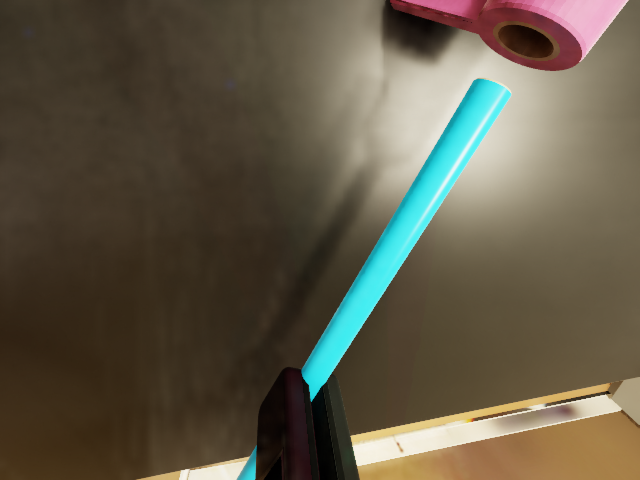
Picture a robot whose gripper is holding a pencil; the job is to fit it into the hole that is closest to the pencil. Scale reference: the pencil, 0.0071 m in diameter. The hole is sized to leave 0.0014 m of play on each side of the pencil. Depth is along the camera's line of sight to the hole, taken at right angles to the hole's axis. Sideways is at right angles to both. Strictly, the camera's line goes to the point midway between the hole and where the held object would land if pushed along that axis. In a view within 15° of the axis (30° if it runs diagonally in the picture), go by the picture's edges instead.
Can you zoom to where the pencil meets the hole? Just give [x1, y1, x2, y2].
[340, 0, 640, 300]
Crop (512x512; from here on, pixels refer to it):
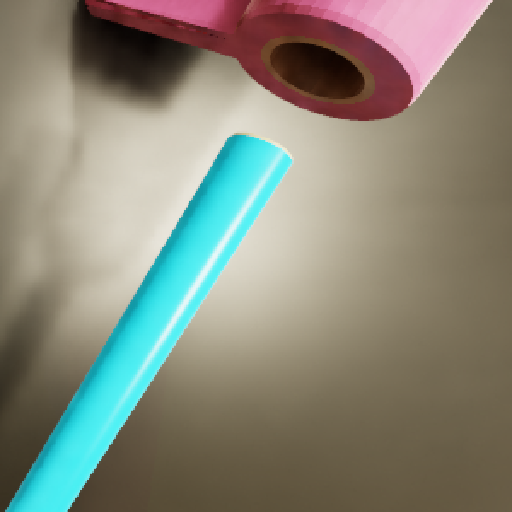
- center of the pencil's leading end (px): (261, 147)
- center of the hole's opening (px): (315, 72)
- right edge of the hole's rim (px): (361, 92)
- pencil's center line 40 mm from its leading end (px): (73, 449)
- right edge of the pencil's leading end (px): (293, 161)
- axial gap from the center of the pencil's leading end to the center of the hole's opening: 8.6 mm
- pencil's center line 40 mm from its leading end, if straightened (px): (62, 438)
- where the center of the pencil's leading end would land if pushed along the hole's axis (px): (318, 63)
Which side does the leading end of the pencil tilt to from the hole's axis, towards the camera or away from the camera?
away
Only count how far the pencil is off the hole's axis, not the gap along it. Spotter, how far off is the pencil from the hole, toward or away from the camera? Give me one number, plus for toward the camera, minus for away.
+1.9 mm
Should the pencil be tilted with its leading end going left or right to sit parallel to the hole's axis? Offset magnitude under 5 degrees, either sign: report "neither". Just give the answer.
neither
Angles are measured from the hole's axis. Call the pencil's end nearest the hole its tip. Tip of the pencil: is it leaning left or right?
Left.
